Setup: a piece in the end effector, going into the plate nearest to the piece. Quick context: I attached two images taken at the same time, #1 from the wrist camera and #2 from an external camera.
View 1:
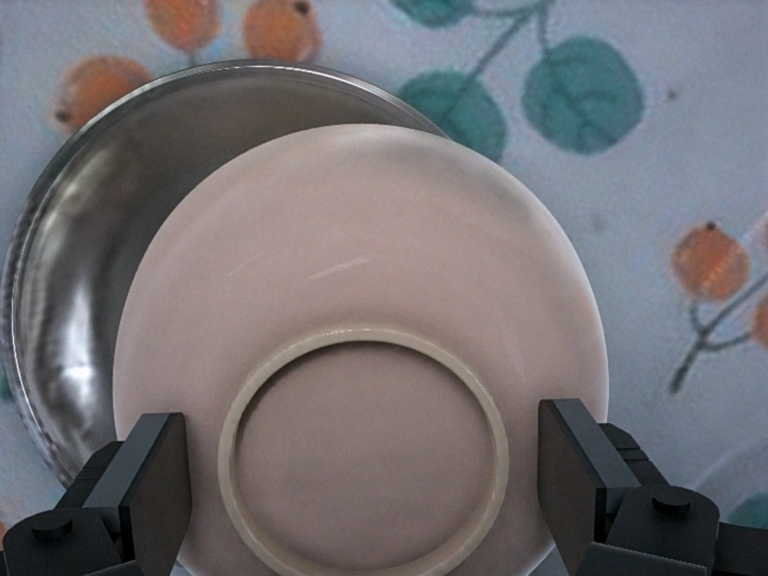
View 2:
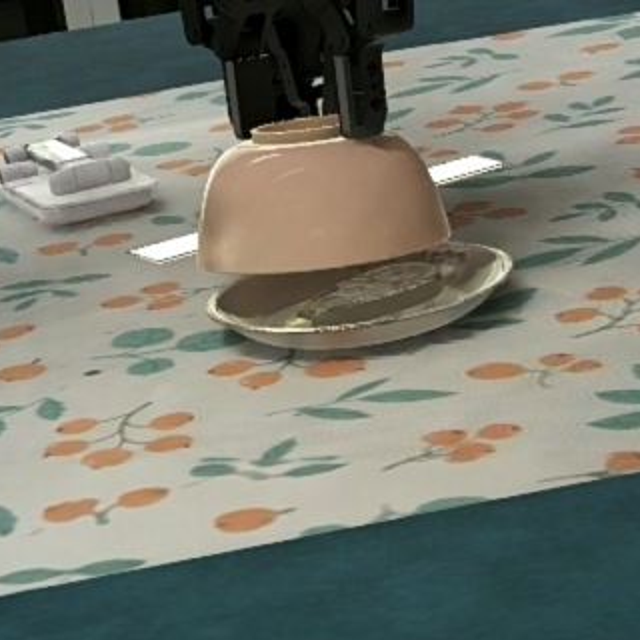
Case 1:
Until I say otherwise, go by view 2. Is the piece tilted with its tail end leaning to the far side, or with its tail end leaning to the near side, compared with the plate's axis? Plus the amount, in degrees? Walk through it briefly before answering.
If it were straight, the piece would be seen about 76° from end-on
It's seen about 82° from end-on
Its tail end leans 82 - 76 = 6° to the far side, so its leading end points to the near side
Answer: Far side, 6 deg

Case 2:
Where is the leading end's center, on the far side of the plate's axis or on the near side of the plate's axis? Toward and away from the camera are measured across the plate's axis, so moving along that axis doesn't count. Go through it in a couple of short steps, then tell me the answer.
View 2: leading end at (324, 249), plate at (359, 283)
View 1: leading end at (362, 365), plate at (262, 333)
Let g be the gap along the axis, d the offset away from view 2's camera, and s the offset to the right in view 2
s ≈ -13.9 mm
In view 2 it looks 17.8 mm out along the axis: 0.97 g + 0.26 d = 17.8
In view 1 it looks 24.0 mm across the axis (right is positive): 1.0 d + 0.01 s = 24.0
Solving: g = 11.9 mm, d = 24.1 mm
Answer: Far side

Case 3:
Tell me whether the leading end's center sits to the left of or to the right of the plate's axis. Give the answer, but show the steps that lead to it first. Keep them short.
Leading end at (324, 249), plate at (359, 283)
Gap along the axis ≈ 12.0 mm
Pushed straight in, it lands at (327, 274)
Its miss has a component of 29.9 px left
Scale that way ≈ 2.16 px/mm
Offset = 29.9 / 2.16 = 13.8 mm
Answer: Left

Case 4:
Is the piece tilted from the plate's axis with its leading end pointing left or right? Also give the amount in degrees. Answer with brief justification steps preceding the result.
Leading end at (324, 249)
50 mm back along its center line: (310, 143)
If it were straight, that would be at (308, 145)
The difference has a component of 2.9 px right
At about 2.17 px/mm, that's 2.9 / 2.17 = 1.3 mm
Its tail end leans asin(1.3 / 50) = 1° that way, so its leading end points left
Answer: Left, 1 deg
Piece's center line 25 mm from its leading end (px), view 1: (363, 401)
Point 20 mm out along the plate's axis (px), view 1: (247, 349)
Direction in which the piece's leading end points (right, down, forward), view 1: [-0.03, -0.22, 0.97]
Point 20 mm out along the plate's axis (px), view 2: (353, 241)
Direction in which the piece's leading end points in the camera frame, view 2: [0.12, 0.97, 0.23]
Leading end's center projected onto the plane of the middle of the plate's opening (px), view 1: (364, 354)

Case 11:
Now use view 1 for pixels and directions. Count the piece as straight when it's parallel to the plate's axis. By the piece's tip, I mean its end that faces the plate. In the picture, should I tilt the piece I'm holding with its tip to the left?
No

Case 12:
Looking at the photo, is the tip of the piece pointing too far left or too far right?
It's pointing too far left.
